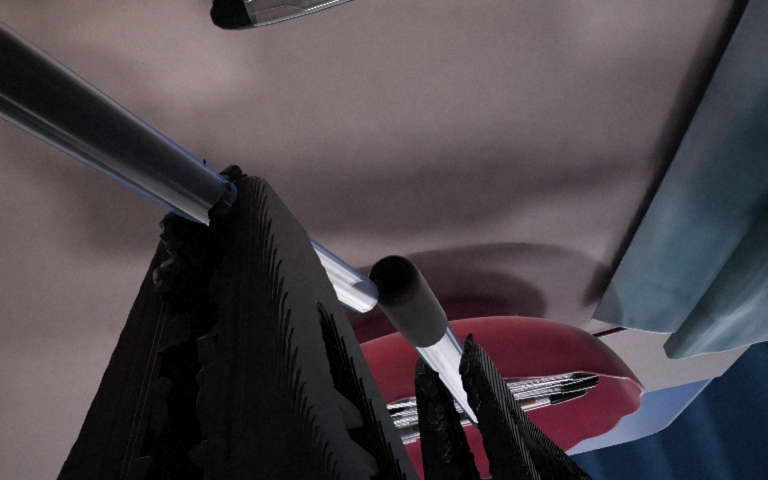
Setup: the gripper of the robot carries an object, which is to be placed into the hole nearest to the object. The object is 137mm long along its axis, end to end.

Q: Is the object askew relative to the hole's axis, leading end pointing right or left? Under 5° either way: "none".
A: none
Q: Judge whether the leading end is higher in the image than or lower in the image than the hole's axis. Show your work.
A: Leading end at (361, 295), hole at (391, 277)
Gap along the axis ≈ 11.8 mm
Pushed straight in, it lands at (381, 320)
Its miss has a component of 41.7 px toward the bottom of the picture
Scale that way ≈ 5.39 px/mm
Offset = 41.7 / 5.39 = 7.7 mm
=> Lower
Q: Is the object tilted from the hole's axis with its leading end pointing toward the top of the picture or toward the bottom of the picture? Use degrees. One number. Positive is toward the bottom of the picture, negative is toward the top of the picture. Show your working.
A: Leading end at (361, 295)
50 mm back along its center line: (235, 217)
If it were straight, that would be at (233, 134)
The difference has a component of 78.9 px toward the bottom of the picture
At about 7.94 px/mm, that's 78.9 / 7.94 = 9.9 mm
Its rear end leans asin(9.9 / 50) = 11° that way, so its leading end points toward the top of the picture
=> -11
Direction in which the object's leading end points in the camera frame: [0.25, 0.23, 0.94]
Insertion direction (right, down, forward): [0.27, 0.41, 0.87]
